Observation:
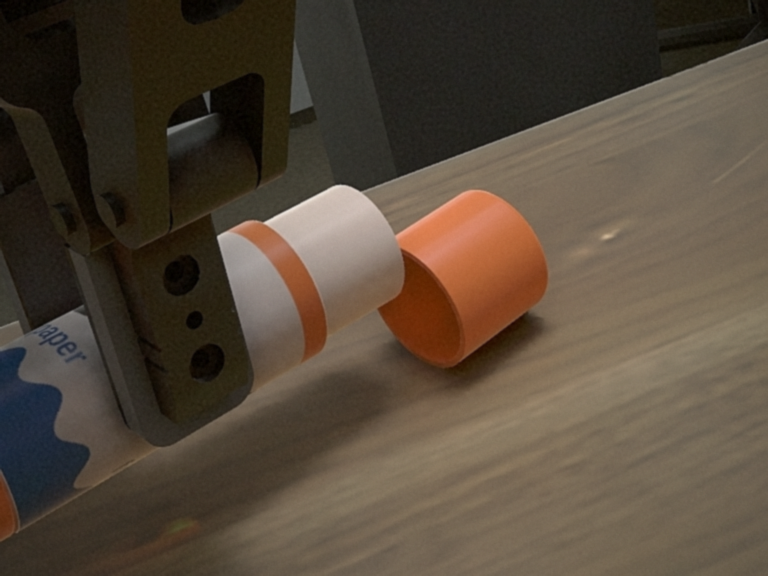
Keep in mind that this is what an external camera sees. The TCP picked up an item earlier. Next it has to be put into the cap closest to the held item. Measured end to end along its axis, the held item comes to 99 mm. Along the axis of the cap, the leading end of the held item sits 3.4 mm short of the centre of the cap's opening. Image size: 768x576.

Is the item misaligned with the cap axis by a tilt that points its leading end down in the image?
yes
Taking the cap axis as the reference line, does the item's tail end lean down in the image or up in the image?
up
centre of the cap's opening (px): (414, 307)
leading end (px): (362, 243)
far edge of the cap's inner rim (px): (388, 322)
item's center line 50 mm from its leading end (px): (145, 363)
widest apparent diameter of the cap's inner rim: 127 px
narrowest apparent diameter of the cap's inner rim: 62 px
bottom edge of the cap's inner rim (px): (450, 360)
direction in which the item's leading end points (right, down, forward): [0.75, -0.44, 0.49]
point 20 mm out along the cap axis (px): (338, 359)
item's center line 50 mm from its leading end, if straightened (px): (153, 378)
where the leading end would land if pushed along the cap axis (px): (375, 234)
